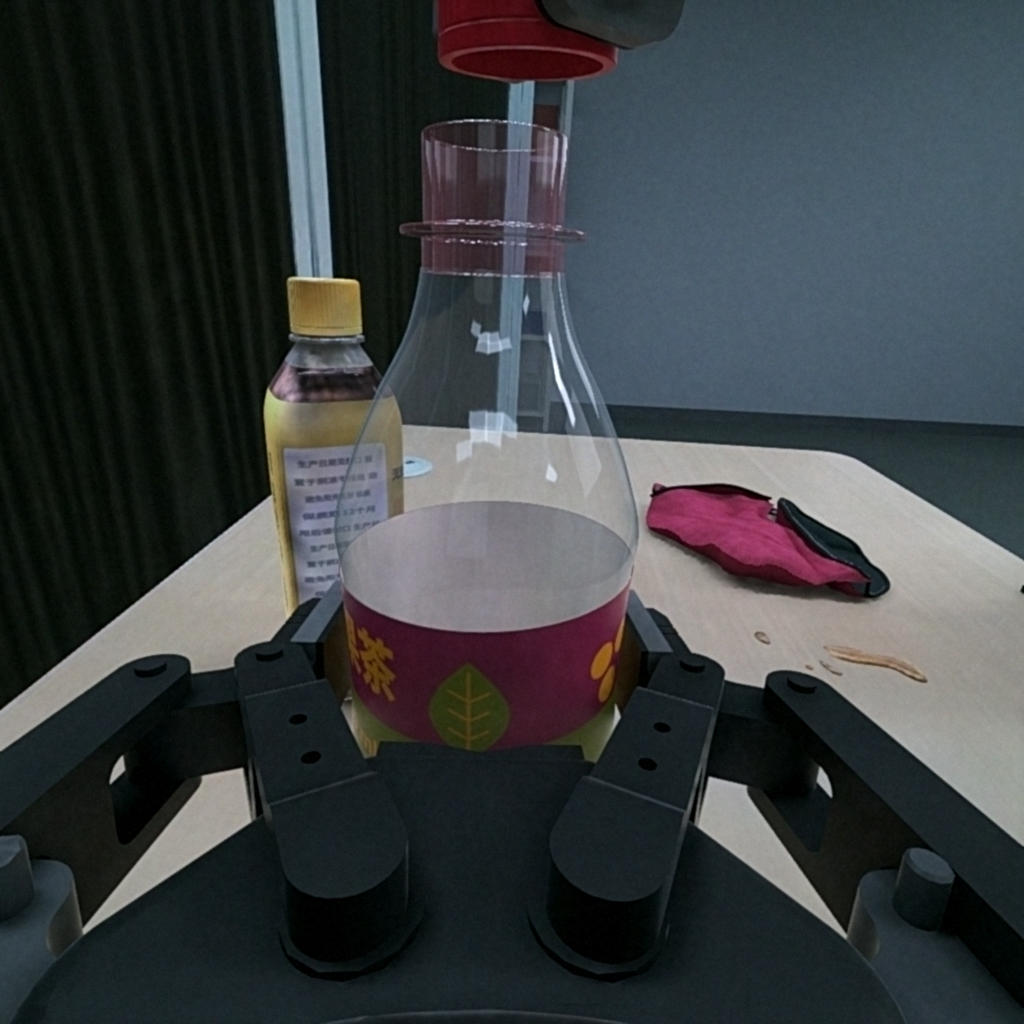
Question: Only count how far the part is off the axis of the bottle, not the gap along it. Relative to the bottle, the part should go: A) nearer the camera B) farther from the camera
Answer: A

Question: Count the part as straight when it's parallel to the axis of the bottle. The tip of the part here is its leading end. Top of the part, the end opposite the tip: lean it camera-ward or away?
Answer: Away

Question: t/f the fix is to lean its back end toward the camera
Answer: false

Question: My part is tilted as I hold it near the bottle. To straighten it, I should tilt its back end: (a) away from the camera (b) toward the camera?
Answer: a

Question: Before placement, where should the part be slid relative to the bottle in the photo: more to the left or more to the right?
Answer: It should be slid more to the left.

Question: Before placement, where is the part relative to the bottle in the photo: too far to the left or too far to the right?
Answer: It's too far to the right.

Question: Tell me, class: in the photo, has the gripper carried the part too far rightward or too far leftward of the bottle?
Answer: It has carried it too far rightward.
